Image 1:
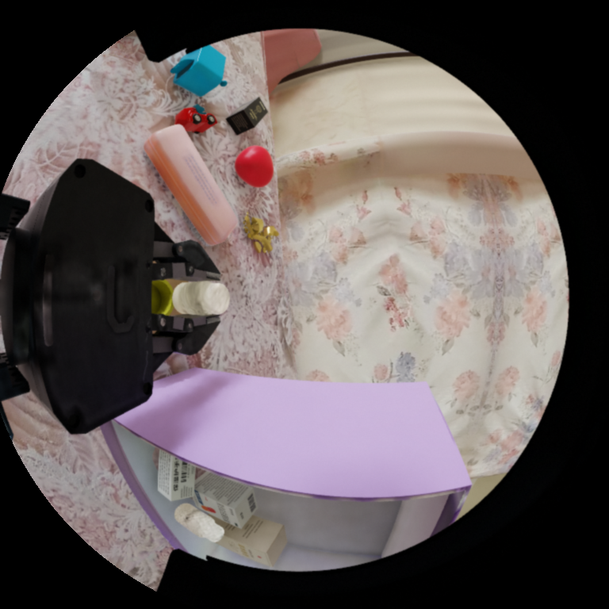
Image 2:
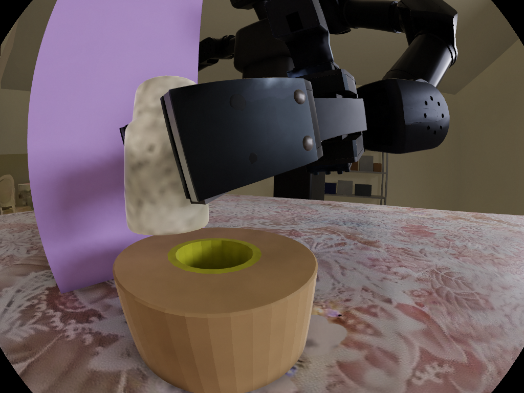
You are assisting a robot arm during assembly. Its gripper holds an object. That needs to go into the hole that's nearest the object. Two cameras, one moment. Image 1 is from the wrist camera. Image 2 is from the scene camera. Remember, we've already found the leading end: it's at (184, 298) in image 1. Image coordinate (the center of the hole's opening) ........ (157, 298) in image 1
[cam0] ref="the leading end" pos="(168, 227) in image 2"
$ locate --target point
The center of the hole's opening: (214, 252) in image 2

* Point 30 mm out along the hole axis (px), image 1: (177, 296)
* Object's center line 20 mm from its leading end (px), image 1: (198, 298)
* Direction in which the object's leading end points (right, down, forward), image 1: [-0.92, -0.03, 0.40]
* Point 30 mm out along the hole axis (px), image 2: (213, 172)
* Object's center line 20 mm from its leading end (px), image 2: (165, 161)
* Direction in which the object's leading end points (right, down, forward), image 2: [0.03, 1.00, 0.06]
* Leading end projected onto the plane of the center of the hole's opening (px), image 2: (172, 266)
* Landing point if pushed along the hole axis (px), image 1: (175, 299)

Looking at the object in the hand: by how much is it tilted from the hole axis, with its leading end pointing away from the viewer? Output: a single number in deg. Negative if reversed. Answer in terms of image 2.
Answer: -3

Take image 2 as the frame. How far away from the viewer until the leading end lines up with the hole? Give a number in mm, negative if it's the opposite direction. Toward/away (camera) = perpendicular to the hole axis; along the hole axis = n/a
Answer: 11

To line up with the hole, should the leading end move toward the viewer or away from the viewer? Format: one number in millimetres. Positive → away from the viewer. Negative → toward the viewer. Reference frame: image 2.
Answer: 11

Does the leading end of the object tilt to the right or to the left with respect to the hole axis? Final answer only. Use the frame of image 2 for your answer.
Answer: Right

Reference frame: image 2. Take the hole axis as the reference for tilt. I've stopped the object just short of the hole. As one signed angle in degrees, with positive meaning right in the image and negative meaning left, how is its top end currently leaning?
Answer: -2°
